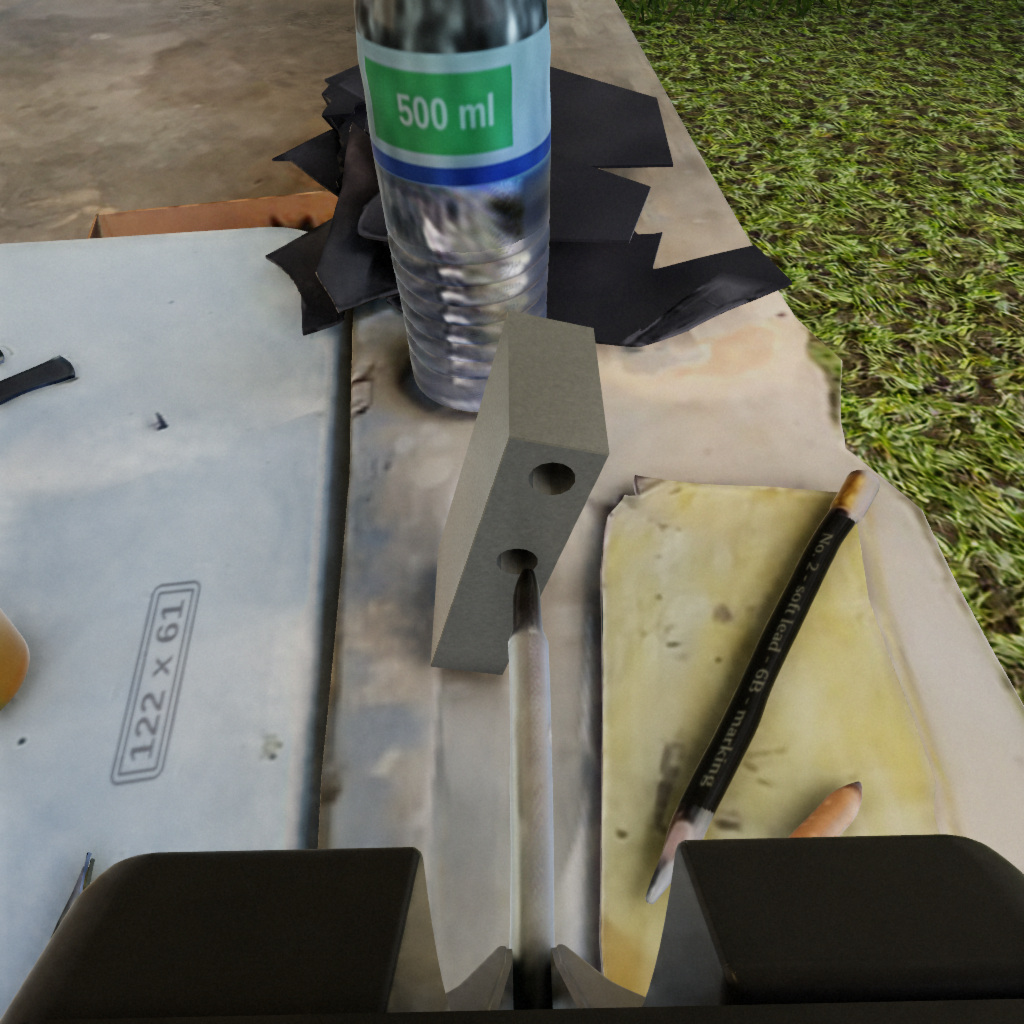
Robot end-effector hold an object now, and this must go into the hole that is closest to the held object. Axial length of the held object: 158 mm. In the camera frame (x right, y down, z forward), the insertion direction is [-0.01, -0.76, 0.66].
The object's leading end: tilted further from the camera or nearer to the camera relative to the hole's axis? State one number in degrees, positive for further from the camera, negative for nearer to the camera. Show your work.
If it were straight, the object would be seen about 53° from end-on
It's seen about 50° from end-on
Its tail end leans 53 - 50 = 3° nearer to the camera, so its leading end points further from the camera
Final answer: 3
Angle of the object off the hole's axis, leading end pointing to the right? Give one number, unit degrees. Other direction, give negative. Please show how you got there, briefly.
Leading end at (527,571)
50 mm back along its center line: (528,743)
If it were straight, that would be at (532,749)
The difference has a component of 4.2 px to the left
At about 4.46 px/mm, that's 4.2 / 4.46 = 0.9 mm
Its tail end leans asin(0.9 / 50) = 1° that way, so its leading end points to the right
Final answer: 1
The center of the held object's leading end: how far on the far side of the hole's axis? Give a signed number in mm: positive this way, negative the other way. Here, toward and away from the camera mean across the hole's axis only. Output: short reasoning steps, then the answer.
Leading end at (527,571), hole at (516,561)
Gap along the axis ≈ 1.7 mm
Pushed straight in, it lands at (527,566)
Its miss has a component of 4.9 px further from the camera
Scale that way ≈ 2.26 px/mm
Offset = 4.9 / 2.26 = 2.2 mm
Final answer: 2.2
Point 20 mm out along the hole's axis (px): (517,625)
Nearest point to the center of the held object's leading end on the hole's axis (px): (516,567)
